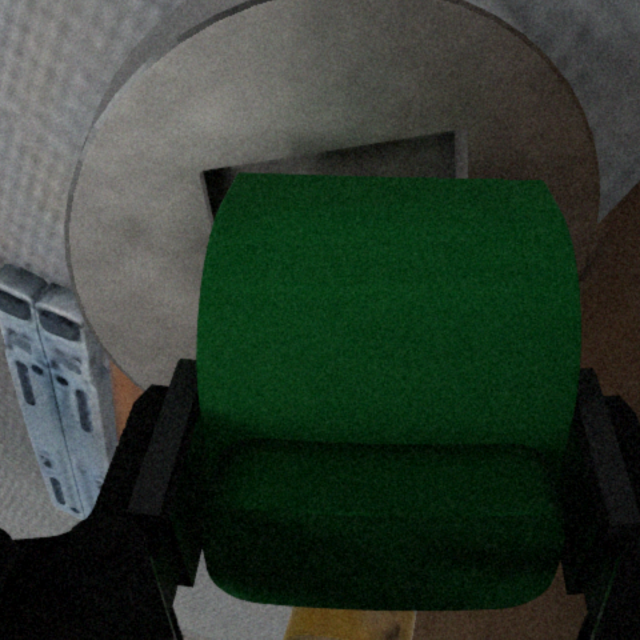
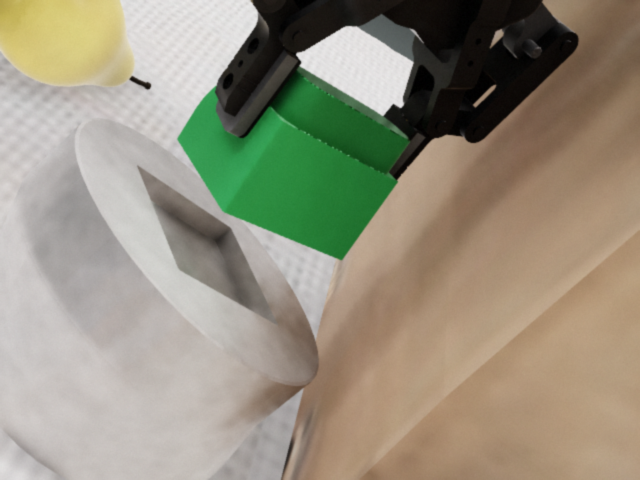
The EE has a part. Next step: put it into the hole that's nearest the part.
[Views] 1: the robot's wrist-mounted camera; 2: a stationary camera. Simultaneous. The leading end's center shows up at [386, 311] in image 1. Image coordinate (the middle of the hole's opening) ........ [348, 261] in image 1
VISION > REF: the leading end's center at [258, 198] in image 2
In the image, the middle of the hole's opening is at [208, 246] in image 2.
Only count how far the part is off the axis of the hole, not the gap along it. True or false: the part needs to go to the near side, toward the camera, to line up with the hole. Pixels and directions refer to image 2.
True

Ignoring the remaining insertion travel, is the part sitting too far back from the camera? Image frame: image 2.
Yes.

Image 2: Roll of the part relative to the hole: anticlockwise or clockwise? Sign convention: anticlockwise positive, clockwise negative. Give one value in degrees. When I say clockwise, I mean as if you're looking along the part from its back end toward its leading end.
-6

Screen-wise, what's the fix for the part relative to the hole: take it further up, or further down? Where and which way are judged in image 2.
Take it further down on the screen.

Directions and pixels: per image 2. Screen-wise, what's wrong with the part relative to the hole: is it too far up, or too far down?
It's too far up on the screen.

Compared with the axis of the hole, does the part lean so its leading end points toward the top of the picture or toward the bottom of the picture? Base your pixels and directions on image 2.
Down

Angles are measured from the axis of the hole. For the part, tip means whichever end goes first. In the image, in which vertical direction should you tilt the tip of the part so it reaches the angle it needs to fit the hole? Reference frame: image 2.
Up

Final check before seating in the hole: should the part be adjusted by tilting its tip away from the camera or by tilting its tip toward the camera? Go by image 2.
It should be adjusted by tilting its tip 3° toward the camera.

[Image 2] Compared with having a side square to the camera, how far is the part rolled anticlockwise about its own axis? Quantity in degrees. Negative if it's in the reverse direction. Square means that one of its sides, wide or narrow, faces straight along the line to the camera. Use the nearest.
34

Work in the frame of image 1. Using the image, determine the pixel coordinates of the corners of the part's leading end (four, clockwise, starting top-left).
[235, 172], [546, 180], [511, 419], [252, 412]

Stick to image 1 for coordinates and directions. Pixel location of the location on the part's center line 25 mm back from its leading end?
[386, 382]

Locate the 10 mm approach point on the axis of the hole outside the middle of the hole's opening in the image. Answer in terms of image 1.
[355, 285]

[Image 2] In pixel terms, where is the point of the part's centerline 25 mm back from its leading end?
[291, 149]

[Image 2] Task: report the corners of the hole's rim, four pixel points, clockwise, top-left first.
[136, 164], [231, 227], [278, 326], [178, 269]

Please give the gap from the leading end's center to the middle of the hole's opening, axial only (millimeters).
28 mm

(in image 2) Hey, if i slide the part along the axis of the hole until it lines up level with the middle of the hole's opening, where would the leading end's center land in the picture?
[210, 241]

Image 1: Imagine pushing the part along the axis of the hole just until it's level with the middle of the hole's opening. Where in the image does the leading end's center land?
[361, 241]

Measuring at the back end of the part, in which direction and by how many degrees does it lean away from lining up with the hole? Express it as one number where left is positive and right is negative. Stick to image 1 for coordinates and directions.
+11°

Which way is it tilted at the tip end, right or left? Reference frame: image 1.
right

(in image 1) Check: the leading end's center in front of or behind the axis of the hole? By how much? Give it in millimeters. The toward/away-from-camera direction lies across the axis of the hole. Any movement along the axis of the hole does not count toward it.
In front, 5 mm

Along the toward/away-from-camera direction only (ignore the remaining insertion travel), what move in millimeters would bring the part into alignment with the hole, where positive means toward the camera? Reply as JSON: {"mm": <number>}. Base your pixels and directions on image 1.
{"mm": -5}

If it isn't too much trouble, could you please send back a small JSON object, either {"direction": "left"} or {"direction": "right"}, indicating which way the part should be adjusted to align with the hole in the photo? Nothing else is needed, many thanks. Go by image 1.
{"direction": "left"}

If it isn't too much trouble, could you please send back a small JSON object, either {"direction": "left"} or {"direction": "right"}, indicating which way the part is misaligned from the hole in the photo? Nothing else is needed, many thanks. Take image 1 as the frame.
{"direction": "right"}
